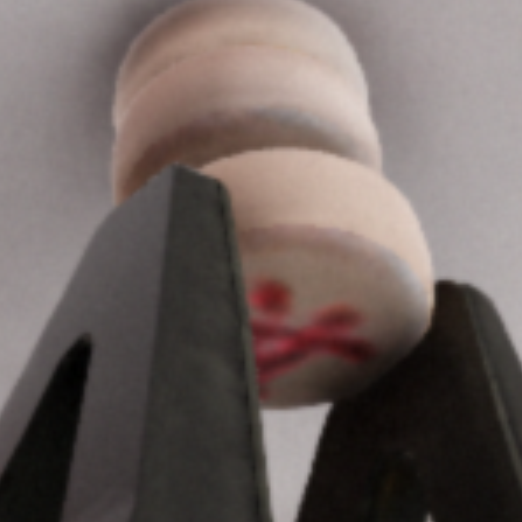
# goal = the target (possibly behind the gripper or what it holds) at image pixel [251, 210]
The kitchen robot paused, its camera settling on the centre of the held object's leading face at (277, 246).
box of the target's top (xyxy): [118, 109, 381, 296]
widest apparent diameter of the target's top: 265 px
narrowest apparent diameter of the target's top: 184 px
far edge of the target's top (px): (264, 295)
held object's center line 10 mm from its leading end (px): (284, 331)
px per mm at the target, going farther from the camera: 7.2
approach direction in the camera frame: [-0.11, -0.74, 0.67]
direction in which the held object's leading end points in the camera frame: [-0.06, -0.74, 0.67]
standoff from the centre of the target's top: 6.7 mm
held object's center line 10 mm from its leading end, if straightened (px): (289, 331)
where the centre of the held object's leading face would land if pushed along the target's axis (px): (269, 194)

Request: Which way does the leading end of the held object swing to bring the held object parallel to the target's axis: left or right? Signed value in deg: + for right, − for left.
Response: -3

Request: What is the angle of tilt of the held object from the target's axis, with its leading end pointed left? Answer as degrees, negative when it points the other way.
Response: -3

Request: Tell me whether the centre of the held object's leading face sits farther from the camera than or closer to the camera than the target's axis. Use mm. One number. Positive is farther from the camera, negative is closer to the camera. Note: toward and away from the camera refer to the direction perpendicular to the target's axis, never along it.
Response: -1.8

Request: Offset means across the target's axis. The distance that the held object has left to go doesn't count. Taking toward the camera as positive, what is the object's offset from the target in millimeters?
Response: 1.8 mm
